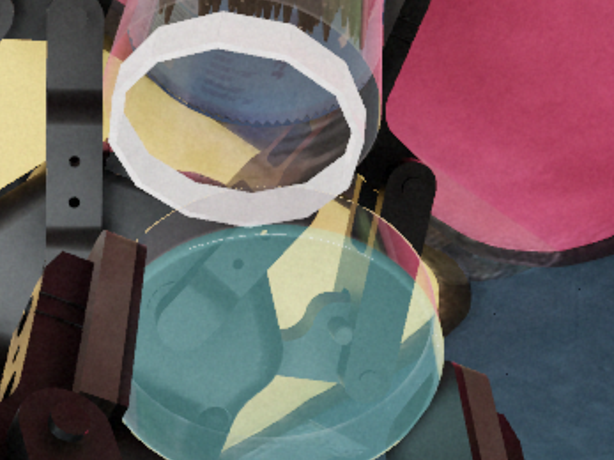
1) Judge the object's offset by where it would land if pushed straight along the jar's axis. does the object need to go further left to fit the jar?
yes
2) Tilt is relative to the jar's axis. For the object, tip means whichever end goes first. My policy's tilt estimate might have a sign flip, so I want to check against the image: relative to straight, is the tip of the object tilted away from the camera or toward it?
The tip is tilted away from the camera.
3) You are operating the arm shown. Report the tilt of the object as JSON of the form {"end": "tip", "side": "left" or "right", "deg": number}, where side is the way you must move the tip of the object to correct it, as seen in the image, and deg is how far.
{"end": "tip", "side": "right", "deg": 5}
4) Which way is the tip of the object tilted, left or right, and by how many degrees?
Left, 5 degrees
